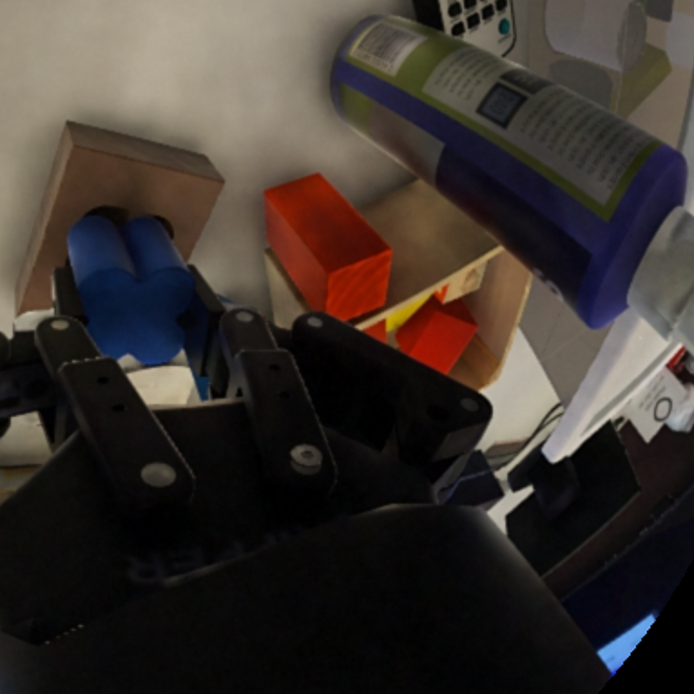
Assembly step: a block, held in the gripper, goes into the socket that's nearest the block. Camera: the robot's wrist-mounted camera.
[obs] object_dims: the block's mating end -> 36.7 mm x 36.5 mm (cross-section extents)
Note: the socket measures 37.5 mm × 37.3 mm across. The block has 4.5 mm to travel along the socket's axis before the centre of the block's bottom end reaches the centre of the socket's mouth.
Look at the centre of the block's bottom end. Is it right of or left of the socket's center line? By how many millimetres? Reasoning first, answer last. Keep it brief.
Leading end at [115, 260], socket at [118, 252]
Gap along the axis ≈ 4.5 mm
Pushed straight in, it lands at [113, 253]
Its miss has a component of 5.8 px left
Scale that way ≈ 2.66 px/mm
Offset = 5.8 / 2.66 = 2.2 mm
Final answer: 2.2 mm left
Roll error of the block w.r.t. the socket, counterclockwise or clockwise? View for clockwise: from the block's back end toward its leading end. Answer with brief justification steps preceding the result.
Across its leading end, its midline runs from [66, 260] to [162, 260]
Matched to the socket, that would run from [67, 250] to [160, 270]
So it's rolled about 13° counterclockwise
Final answer: counterclockwise
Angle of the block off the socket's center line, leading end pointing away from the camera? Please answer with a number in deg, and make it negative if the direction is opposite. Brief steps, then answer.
Leading end at [115, 260]
30 mm back along its center line: [129, 304]
If it were straight, that would be at [130, 315]
The difference has a component of 10.1 px towards the camera
At about 2.24 px/mm, that's 10.1 / 2.24 = 4.5 mm
Its back end leans asin(4.5 / 30) = 9° that way, so its leading end points away from the camera
Final answer: 9
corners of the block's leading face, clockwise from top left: [68, 214], [168, 215], [156, 301], [63, 302]
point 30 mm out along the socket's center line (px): [134, 305]
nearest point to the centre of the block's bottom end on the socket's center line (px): [120, 259]
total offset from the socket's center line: 2.2 mm
